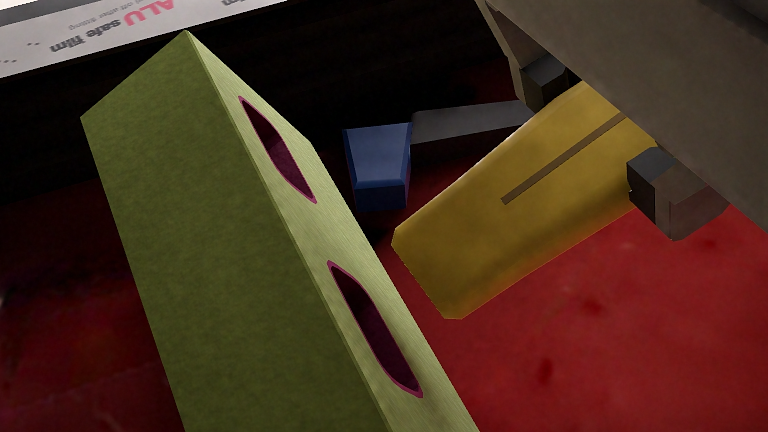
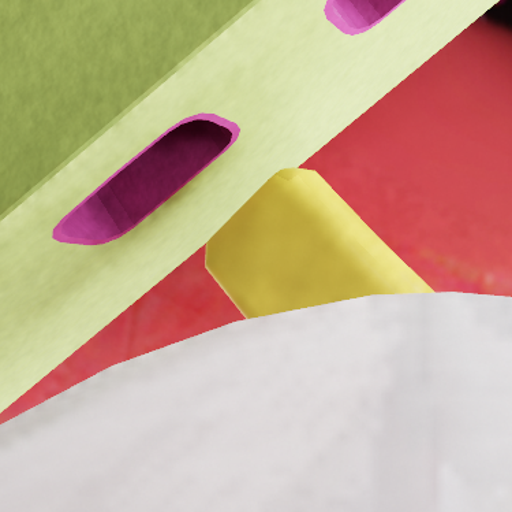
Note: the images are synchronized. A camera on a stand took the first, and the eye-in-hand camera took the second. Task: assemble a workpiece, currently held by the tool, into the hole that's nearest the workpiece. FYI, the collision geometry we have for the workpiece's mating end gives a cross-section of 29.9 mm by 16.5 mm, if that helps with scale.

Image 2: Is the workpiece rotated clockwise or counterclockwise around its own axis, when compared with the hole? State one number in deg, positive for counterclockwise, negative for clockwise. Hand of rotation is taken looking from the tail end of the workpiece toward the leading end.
+7
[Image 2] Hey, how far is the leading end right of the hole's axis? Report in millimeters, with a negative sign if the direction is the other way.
+12.9
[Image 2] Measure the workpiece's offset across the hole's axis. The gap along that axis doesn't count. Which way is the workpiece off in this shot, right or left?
It's off to the right.
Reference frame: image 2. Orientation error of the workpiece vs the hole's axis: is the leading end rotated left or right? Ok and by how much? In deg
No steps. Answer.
6 deg left
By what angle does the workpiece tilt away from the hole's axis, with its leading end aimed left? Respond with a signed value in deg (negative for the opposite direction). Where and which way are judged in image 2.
+6
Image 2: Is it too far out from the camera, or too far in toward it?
Too far out from the camera, 7.5 mm.
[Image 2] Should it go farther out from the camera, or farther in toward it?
Farther in toward the camera, 7.5 mm.
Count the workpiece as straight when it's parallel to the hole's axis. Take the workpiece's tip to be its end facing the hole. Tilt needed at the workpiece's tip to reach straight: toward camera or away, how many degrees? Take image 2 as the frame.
Away, 7°
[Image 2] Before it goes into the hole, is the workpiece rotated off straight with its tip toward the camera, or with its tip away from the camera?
It's rotated with its tip toward the camera.
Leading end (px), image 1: [416, 281]
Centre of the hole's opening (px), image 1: [374, 327]
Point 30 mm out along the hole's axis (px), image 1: [479, 249]
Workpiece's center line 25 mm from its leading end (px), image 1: [499, 222]
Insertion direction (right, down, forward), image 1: [-0.79, 0.60, 0.14]
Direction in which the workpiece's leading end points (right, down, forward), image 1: [-0.81, 0.58, -0.02]
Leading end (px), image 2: [250, 206]
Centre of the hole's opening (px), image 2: [149, 181]
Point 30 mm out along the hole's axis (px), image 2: [235, 312]
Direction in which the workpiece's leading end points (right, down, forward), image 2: [-0.67, -0.73, 0.11]
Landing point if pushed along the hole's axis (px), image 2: [217, 158]
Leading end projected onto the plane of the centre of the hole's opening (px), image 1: [378, 309]
